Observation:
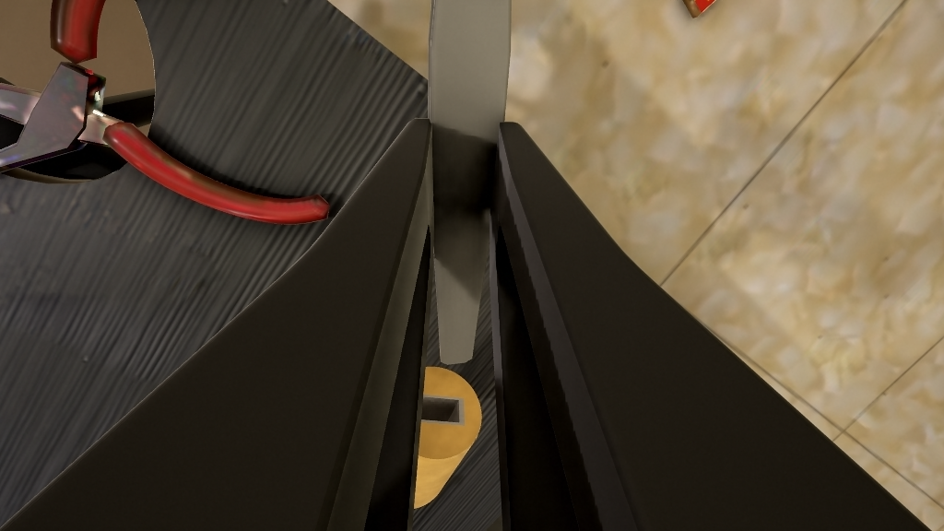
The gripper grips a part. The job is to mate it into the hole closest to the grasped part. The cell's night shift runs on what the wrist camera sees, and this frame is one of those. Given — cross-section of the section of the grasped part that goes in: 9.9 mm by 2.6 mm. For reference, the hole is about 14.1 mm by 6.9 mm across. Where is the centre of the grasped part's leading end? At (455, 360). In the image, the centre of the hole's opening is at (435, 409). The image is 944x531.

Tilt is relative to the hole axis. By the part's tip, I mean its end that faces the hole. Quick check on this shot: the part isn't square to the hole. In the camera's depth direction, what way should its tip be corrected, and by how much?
Toward the camera, 5°
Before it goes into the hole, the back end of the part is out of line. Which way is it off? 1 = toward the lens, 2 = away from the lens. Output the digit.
1
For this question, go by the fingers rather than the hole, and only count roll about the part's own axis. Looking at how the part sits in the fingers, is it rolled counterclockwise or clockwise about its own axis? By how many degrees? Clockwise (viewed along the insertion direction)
Counterclockwise, 8°
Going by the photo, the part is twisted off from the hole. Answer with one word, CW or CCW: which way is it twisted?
CCW
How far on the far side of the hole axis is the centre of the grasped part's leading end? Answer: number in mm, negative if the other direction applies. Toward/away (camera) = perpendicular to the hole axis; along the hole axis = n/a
+1.7
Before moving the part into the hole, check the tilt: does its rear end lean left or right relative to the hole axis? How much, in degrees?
Left, 12°
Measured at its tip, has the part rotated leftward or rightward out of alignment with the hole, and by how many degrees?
Rightward, 12°
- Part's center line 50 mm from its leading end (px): (462, 193)
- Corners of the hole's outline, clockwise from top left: (411, 395), (458, 400), (459, 422), (410, 418)
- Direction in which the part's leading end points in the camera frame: [-0.05, 0.72, 0.69]
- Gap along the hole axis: 23.3 mm
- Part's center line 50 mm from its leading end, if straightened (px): (528, 201)
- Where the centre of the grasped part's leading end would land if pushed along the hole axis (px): (436, 403)
